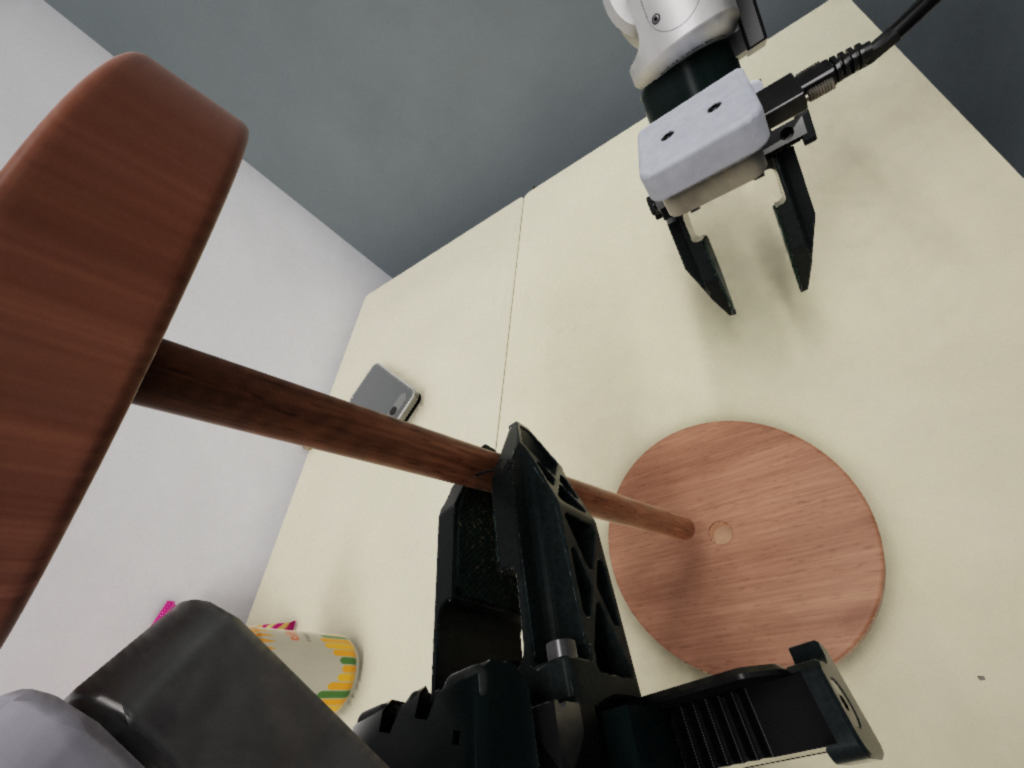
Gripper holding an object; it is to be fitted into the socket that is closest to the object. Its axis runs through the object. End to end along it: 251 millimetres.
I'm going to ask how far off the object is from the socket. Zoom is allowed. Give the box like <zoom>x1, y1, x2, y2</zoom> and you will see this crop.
<zoom>630, 460, 770, 600</zoom>
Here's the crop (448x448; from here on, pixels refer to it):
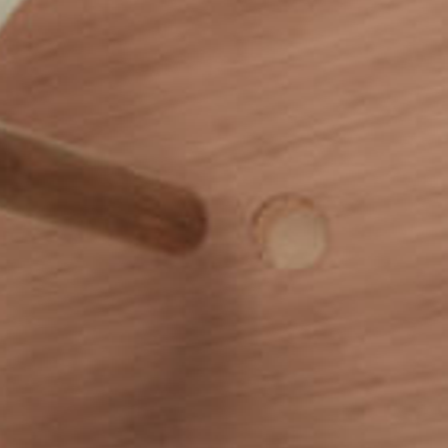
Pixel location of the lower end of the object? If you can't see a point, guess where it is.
(173, 219)
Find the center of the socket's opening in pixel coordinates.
(288, 232)
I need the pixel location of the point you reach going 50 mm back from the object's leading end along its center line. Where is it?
(38, 180)
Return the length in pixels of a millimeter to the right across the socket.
5.7
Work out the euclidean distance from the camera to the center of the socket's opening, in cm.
29.1 cm
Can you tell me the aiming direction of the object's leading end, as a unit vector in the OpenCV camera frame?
[0.66, 0.34, 0.67]
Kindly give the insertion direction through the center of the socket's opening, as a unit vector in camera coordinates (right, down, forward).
[0.61, 0.47, 0.64]
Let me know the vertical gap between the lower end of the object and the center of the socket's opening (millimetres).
36 mm
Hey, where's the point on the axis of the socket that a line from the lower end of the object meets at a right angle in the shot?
(227, 181)
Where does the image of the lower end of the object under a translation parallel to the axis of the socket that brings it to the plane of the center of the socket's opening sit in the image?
(239, 266)
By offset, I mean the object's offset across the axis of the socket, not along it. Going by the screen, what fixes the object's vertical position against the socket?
Bring it higher
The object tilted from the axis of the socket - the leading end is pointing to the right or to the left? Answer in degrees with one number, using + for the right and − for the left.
4.5
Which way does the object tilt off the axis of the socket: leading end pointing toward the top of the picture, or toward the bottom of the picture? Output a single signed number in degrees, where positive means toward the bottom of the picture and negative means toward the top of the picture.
-6.6
